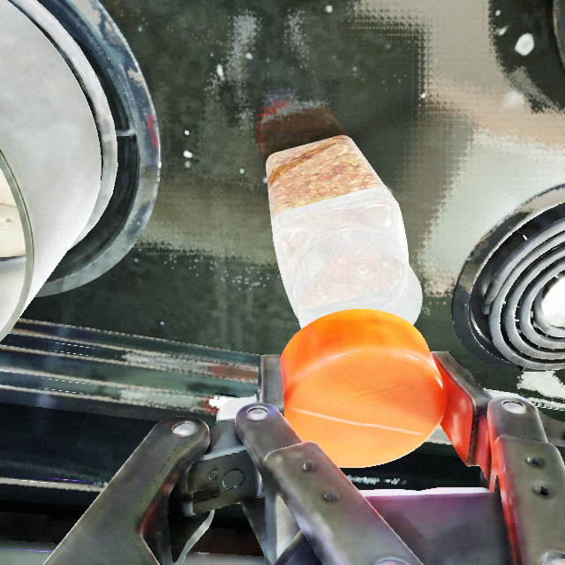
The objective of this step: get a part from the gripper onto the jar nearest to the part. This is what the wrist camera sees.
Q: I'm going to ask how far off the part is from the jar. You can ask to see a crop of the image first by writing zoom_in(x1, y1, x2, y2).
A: zoom_in(130, 150, 450, 470)
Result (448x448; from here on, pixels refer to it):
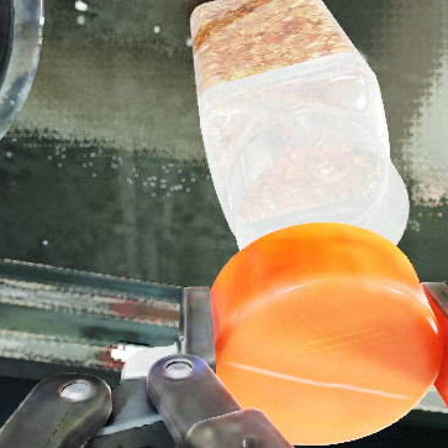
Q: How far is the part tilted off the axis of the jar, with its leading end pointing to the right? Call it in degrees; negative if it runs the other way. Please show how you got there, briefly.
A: Leading end at [311, 308]
20 mm back along its center line: [326, 366]
If it were straight, that would be at [328, 366]
The difference has a component of 1.7 px to the left
At about 4.25 px/mm, that's 1.7 / 4.25 = 0.4 mm
Its rear end leans asin(0.4 / 20) = 1° that way, so its leading end points to the right
So: 1
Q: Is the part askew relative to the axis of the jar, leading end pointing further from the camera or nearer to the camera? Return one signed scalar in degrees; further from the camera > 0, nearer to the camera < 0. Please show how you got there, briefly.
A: If it were straight, the part would be seen about 45° from end-on
It's seen about 43° from end-on
Its rear end leans 45 - 43 = 2° nearer to the camera, so its leading end points further from the camera
So: 2
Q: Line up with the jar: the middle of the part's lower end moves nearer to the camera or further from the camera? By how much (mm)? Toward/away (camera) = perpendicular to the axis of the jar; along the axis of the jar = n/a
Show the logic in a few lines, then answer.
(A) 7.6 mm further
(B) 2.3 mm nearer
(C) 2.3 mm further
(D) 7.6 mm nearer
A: Leading end at [311, 308], jar at [322, 222]
Gap along the axis ≈ 23.8 mm
Pushed straight on, it lands at [295, 252]
Its miss has a component of 20.5 px further from the camera
Scale that way ≈ 2.71 px/mm
Offset = 20.5 / 2.71 = 7.6 mm
So: D
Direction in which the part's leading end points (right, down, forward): [-0.04, -0.52, 0.85]
